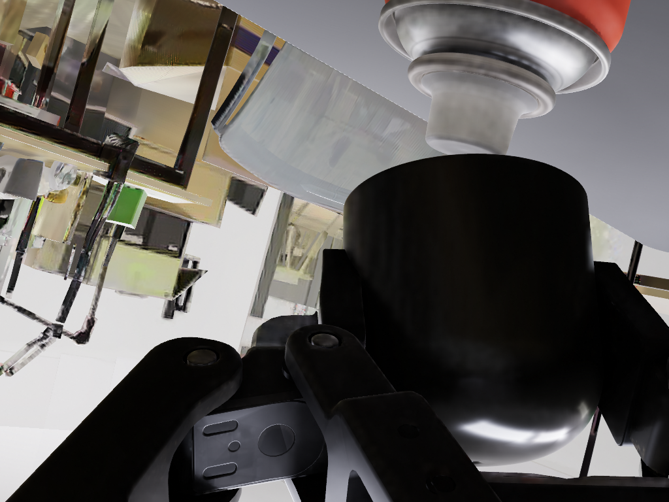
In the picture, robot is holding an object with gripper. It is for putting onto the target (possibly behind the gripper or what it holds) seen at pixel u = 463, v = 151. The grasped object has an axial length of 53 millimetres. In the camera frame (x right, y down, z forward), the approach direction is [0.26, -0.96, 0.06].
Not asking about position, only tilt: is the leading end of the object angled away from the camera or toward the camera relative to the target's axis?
away
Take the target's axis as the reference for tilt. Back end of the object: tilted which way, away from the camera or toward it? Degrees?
Toward the camera, 18°
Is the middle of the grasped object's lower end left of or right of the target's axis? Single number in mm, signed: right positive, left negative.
3.1
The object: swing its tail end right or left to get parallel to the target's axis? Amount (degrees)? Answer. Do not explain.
left, 15°
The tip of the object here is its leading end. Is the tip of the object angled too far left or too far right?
Too far left
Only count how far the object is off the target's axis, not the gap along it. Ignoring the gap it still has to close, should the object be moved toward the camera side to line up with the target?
Yes
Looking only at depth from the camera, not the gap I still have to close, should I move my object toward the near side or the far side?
Toward the near side.
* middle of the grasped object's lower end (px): (462, 212)
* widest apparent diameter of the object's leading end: 244 px
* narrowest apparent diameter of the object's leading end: 103 px
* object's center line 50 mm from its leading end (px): (471, 446)
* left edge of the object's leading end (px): (343, 210)
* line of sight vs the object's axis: 65°
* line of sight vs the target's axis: 78°
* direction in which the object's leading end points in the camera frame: [0.03, -0.92, 0.38]
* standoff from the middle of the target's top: 12.5 mm
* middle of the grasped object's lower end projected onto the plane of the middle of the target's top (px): (477, 157)
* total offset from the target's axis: 3.8 mm
